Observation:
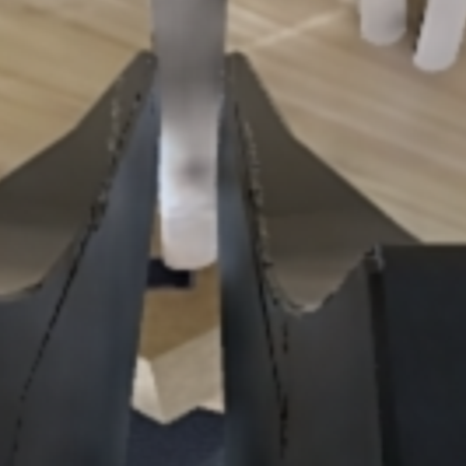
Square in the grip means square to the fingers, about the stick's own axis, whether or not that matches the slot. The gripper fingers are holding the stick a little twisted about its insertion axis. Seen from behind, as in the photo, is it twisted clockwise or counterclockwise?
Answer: Counterclockwise

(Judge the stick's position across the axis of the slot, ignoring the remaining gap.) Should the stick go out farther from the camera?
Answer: Yes

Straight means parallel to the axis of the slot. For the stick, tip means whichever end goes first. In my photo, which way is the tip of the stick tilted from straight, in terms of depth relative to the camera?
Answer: Away from the camera

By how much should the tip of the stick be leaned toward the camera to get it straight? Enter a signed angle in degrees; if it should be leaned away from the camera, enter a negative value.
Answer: 8°

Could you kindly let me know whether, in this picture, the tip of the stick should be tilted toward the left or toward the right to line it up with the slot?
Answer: The tip should be tilted toward the right.

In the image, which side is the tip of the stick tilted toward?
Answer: Left

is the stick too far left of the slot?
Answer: no
